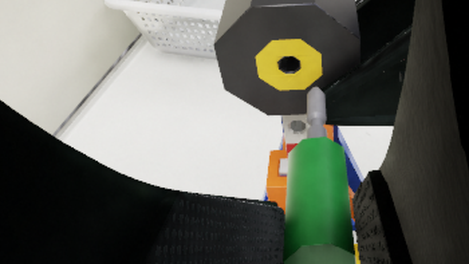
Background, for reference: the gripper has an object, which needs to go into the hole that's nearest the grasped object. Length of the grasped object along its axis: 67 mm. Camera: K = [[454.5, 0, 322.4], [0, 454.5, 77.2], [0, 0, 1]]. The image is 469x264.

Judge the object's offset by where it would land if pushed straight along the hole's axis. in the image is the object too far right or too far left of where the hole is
too far right
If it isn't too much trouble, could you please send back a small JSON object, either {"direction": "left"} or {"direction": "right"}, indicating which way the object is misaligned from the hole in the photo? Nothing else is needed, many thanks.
{"direction": "right"}
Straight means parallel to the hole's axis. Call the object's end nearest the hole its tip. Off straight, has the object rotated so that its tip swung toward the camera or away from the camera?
Away from the camera
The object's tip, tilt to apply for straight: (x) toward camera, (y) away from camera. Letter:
x
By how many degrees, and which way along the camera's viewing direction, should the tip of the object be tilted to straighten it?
8.6° toward the camera
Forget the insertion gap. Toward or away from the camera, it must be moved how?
Toward the camera
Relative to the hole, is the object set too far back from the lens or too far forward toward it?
Too far back from the lens, 4.1 mm.
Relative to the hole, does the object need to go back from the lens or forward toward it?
Forward toward the lens, 4.1 mm.
